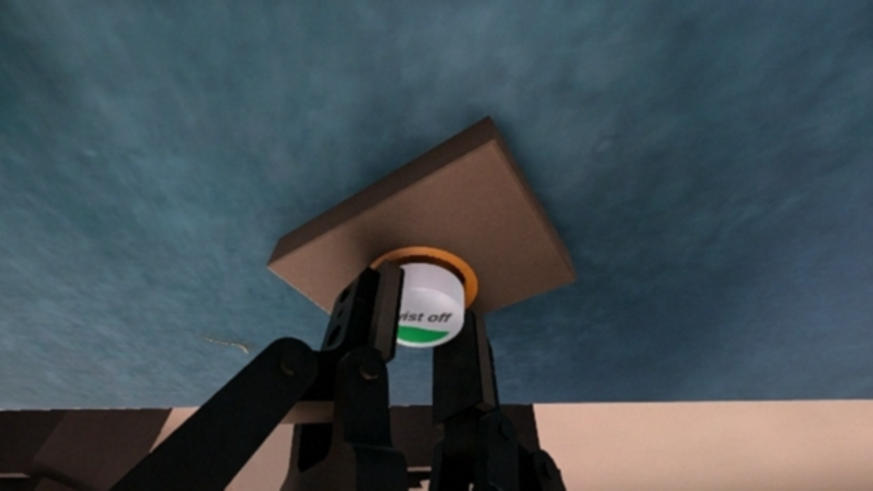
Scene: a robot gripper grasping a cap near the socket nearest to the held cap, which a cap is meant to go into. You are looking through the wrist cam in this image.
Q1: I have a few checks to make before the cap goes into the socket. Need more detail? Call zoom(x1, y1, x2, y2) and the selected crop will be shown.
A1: zoom(290, 180, 480, 370)
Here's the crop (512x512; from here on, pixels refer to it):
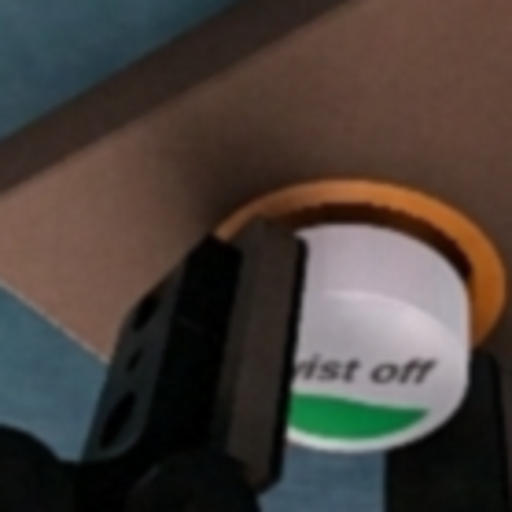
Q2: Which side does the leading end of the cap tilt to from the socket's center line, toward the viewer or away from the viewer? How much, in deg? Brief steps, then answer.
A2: If it were straight, the cap would be seen about 50° from end-on
It's seen about 47° from end-on
Its rear end leans 50 - 47 = 3° toward the viewer, so its leading end points away from the viewer
Answer: Away, 3°
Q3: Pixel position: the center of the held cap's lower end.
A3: (350, 311)
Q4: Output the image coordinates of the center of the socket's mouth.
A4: (352, 292)
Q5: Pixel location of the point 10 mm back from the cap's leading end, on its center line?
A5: (347, 366)
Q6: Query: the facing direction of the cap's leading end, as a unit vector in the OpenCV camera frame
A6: [0.01, -0.64, 0.77]
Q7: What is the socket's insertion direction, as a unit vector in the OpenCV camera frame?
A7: [0.02, -0.68, 0.74]
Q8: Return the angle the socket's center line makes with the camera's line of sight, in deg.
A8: 49°
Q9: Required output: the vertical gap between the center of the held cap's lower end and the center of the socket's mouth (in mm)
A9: 3.5 mm
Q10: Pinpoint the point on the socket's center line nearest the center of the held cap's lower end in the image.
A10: (351, 311)
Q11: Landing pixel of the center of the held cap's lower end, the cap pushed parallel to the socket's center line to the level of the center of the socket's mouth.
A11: (351, 291)
